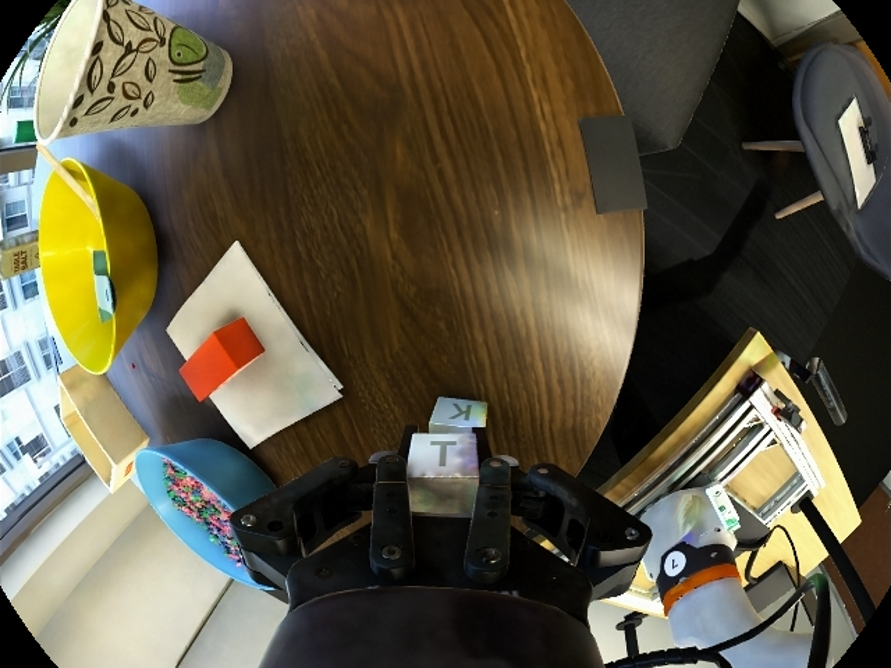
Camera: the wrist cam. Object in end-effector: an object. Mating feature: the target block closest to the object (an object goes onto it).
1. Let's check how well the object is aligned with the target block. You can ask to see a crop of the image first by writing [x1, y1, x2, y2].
[360, 360, 530, 530]
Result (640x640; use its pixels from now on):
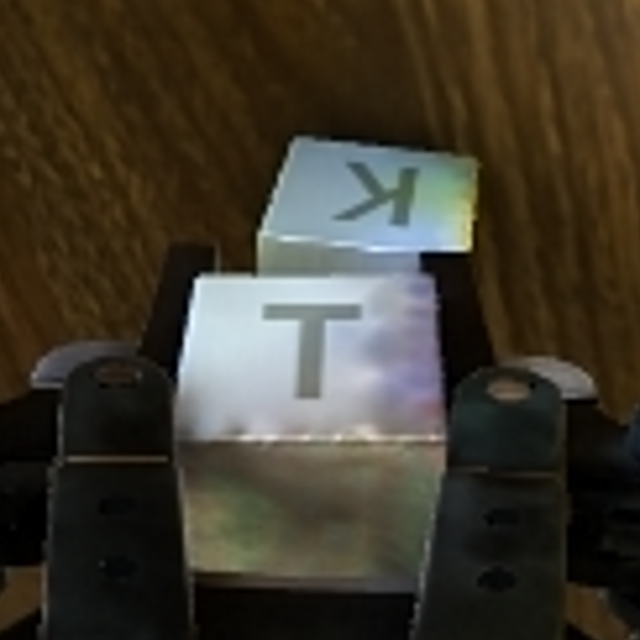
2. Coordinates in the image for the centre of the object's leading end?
(316, 364)
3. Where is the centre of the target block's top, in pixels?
(356, 328)
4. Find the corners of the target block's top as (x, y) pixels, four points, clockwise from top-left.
(255, 234), (467, 259), (450, 414), (254, 389)
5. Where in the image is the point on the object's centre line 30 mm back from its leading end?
(308, 530)
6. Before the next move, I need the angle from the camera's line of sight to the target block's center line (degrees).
40°
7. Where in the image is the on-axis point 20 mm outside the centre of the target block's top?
(334, 421)
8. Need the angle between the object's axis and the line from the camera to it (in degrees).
39°
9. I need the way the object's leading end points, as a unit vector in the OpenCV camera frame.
[0.03, -0.33, 0.95]
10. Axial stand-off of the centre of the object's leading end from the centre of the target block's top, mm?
19.8 mm
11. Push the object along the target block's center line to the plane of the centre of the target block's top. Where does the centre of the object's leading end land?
(340, 275)
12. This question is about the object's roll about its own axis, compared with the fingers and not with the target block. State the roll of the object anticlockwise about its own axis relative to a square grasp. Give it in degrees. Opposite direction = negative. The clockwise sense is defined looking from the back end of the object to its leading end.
2
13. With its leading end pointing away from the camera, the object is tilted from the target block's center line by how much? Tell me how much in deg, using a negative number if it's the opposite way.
3
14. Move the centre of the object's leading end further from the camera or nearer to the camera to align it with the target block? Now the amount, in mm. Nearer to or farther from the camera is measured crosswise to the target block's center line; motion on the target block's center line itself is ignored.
Further, 8.9 mm
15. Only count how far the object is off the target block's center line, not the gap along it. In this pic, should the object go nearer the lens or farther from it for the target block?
Farther
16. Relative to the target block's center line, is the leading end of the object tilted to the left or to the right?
Left
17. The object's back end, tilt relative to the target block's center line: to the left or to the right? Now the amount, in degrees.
Right, 8°
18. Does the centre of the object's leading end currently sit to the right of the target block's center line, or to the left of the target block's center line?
Left
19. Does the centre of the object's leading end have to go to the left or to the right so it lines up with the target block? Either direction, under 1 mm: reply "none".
Right
